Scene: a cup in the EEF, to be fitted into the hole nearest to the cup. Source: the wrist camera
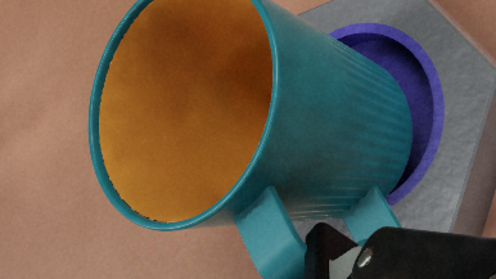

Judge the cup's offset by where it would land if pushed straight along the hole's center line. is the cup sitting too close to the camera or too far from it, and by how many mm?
too far from the camera, 2.8 mm

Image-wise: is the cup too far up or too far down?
Too far down

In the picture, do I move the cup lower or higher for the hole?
Move it higher in the picture.
